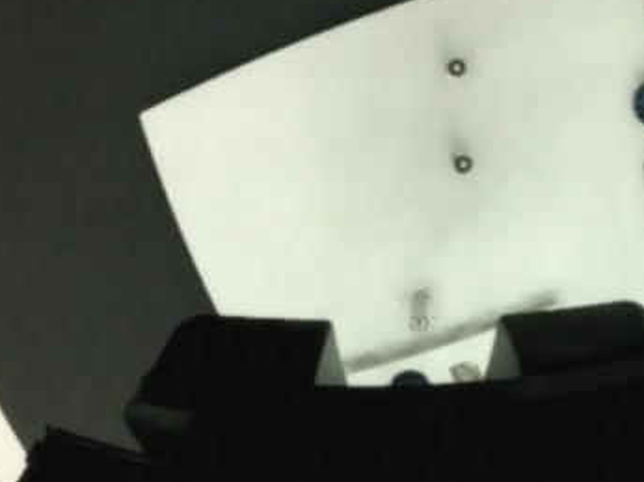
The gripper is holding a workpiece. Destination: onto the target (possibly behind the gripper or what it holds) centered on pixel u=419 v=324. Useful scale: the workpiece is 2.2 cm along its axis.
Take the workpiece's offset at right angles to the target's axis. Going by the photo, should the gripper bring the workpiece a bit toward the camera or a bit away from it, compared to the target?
A bit toward the camera, 1.8 mm.
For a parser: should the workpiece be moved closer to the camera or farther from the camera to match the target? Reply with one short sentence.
It should be moved closer to the camera.
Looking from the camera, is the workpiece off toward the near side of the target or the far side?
Far side
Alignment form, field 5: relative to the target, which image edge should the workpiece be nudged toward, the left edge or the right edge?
Right edge
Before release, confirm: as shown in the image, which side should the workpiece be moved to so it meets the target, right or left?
Right
